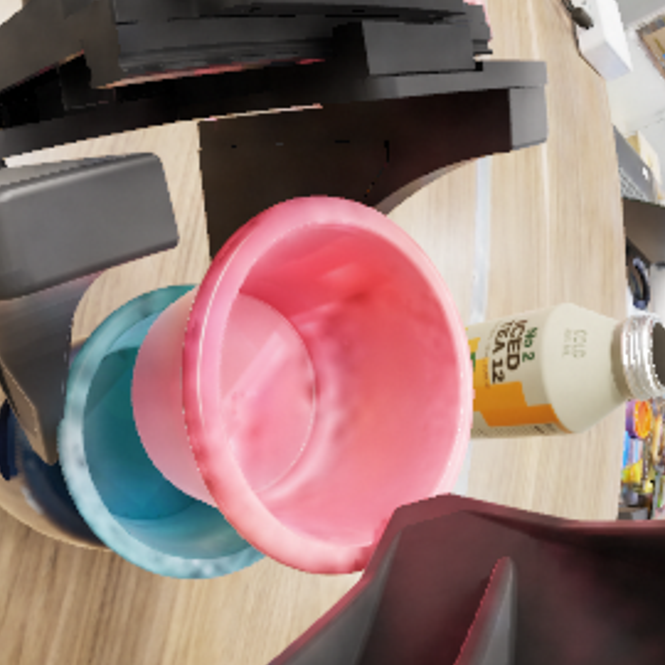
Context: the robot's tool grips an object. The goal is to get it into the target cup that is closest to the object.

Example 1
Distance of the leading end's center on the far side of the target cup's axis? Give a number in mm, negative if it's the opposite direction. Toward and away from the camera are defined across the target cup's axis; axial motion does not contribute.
3.2

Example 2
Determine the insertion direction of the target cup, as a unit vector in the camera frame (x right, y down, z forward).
[-0.44, 0.17, 0.88]

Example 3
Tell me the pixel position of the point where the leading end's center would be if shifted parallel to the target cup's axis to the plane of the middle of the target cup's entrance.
(217, 396)

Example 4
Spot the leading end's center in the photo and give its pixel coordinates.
(230, 394)

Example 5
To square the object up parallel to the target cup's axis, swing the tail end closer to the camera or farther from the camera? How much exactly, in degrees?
2° closer

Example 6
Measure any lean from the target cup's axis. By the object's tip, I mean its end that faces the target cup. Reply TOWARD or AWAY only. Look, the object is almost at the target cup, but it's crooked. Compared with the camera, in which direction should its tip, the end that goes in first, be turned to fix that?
AWAY

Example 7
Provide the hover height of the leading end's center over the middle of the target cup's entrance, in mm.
7.2

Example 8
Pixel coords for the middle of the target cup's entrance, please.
(208, 430)
